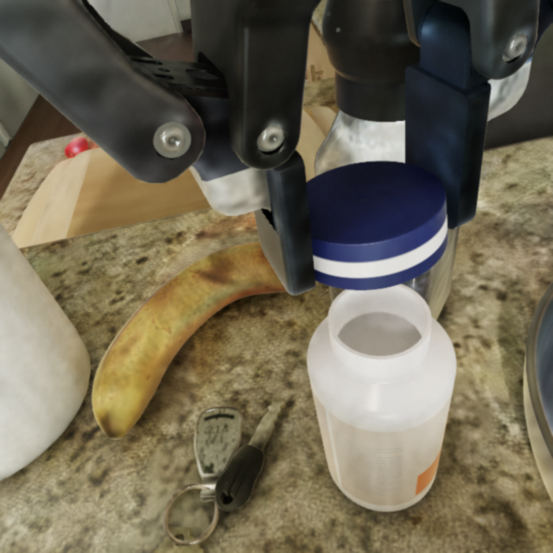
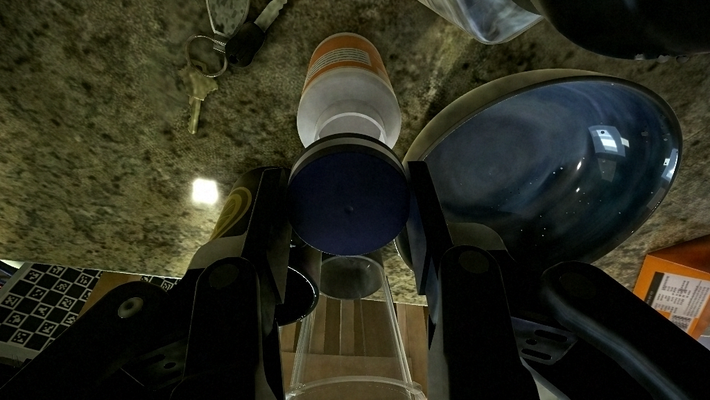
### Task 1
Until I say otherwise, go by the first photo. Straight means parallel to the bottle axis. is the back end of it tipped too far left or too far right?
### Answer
left
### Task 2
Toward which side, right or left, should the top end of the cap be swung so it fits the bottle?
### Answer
right
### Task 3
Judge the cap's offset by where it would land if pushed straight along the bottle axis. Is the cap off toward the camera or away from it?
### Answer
away
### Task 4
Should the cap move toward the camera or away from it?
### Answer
toward
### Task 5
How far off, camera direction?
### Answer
0.9 mm too far from the camera.
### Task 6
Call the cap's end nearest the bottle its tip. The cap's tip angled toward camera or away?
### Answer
toward
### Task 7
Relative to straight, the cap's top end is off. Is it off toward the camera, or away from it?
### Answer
away
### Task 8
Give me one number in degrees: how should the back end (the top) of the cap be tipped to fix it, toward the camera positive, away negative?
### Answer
+5°
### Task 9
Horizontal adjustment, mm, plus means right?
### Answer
2.5 mm
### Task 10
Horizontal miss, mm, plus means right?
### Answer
-2.5 mm
